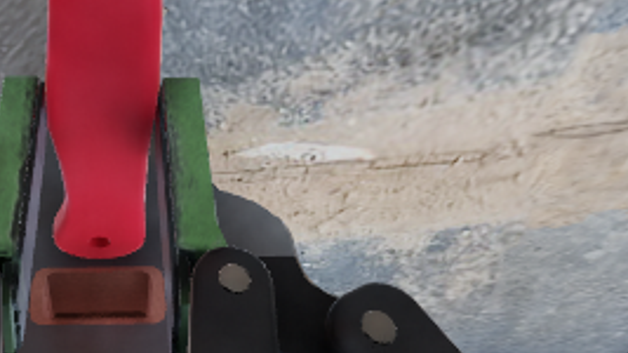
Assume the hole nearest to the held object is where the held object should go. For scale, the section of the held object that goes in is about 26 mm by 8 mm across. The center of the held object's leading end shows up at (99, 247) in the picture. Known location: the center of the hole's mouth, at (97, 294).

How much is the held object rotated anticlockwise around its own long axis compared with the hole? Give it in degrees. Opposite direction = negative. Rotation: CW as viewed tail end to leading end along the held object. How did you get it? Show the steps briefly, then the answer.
Across its leading end, its midline runs from (79, 247) to (118, 247)
Matched to the hole, that would run from (79, 247) to (118, 247)
So it's rolled about 0°
=> 0

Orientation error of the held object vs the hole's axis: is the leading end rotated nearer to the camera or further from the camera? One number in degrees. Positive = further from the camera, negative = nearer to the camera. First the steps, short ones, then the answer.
If it were straight, the held object would be seen about 31° from end-on
It's seen about 22° from end-on
Its tail end leans 31 - 22 = 9° nearer to the camera, so its leading end points further from the camera
=> 9

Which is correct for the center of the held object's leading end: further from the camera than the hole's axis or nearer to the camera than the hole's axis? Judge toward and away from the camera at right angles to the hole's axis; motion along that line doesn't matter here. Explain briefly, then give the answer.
Leading end at (99, 247), hole at (97, 294)
Gap along the axis ≈ 2.9 mm
Pushed straight in, it lands at (99, 253)
Its miss has a component of 41.3 px further from the camera
Scale that way ≈ 3.19 px/mm
Offset = 41.3 / 3.19 = 12.9 mm
=> Further

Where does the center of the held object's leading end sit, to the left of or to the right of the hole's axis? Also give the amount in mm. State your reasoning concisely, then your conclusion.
Leading end at (99, 247), hole at (97, 294)
Gap along the axis ≈ 2.9 mm
Pushed straight in, it lands at (99, 253)
Its miss has a component of 3.2 px to the right
Scale that way ≈ 3.38 px/mm
Offset = 3.2 / 3.38 = 0.9 mm
=> Right, 0.9 mm

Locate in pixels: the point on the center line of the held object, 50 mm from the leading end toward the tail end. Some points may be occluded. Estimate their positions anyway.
(98, 165)

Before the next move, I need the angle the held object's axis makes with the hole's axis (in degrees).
9°
